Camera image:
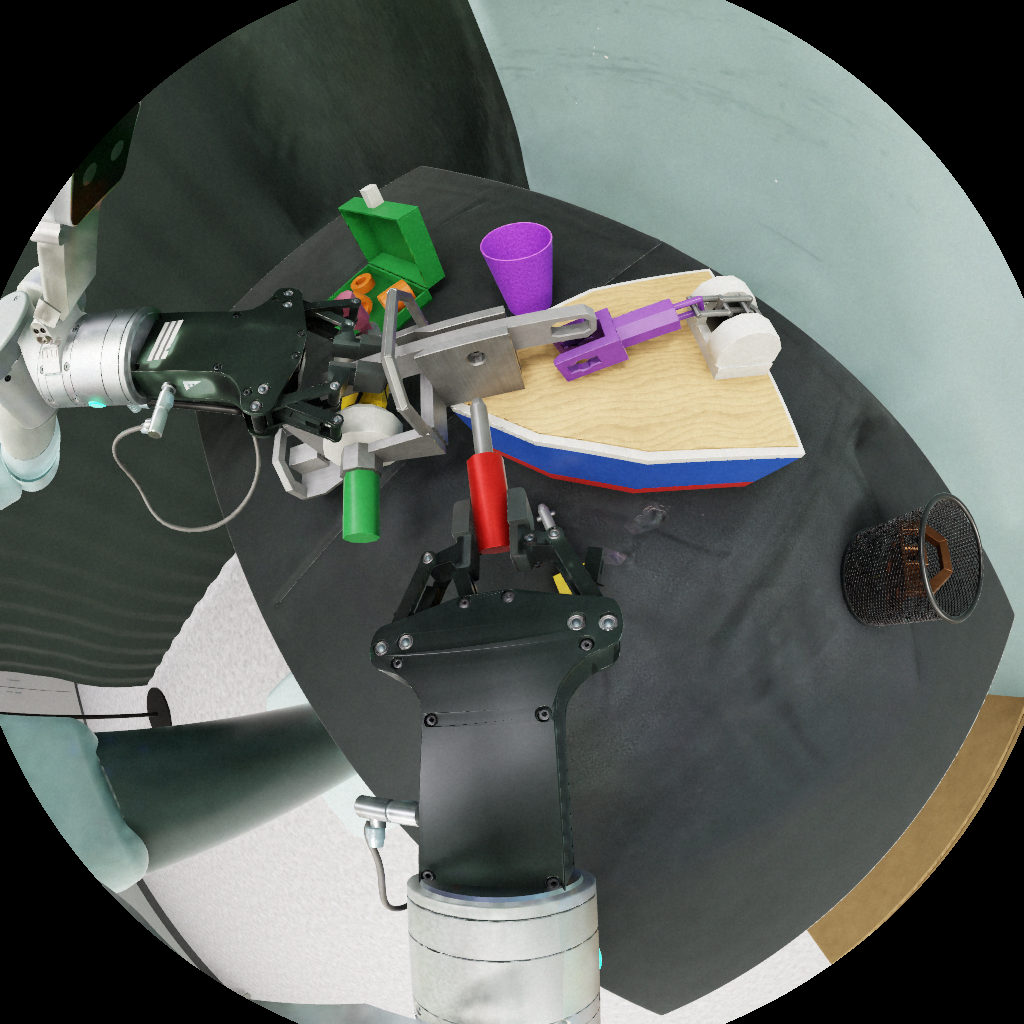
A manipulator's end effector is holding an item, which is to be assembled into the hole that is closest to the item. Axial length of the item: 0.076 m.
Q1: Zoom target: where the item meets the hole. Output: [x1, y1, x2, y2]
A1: [370, 330, 500, 460]
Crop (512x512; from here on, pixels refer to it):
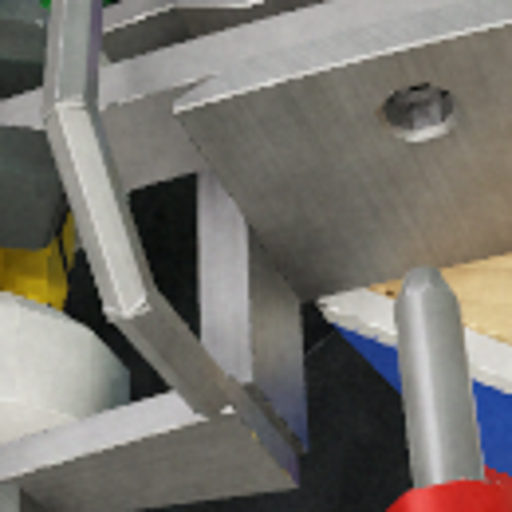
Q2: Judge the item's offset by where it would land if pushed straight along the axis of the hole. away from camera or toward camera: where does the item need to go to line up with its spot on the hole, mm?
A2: toward camera, 2.3 mm
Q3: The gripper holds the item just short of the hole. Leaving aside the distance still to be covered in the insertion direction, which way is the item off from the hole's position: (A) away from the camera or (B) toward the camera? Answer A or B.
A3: A
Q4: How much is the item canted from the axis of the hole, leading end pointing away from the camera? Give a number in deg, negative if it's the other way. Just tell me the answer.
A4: -1
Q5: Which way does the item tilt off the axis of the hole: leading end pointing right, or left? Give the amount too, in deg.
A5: 1° left
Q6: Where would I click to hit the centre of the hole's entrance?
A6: (419, 112)
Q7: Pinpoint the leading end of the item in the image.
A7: (422, 273)
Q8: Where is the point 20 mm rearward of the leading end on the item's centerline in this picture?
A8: (440, 410)
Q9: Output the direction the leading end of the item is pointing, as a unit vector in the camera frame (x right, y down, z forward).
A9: [-0.14, -0.95, 0.27]
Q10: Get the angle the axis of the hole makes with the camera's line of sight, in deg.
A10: 50
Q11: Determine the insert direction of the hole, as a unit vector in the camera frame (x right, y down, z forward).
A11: [-0.12, -0.95, 0.29]
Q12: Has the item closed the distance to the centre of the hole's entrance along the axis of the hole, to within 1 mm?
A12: No
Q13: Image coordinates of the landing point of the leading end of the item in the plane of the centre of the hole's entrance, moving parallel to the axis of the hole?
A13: (408, 124)
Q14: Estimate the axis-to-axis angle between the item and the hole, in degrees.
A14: 2
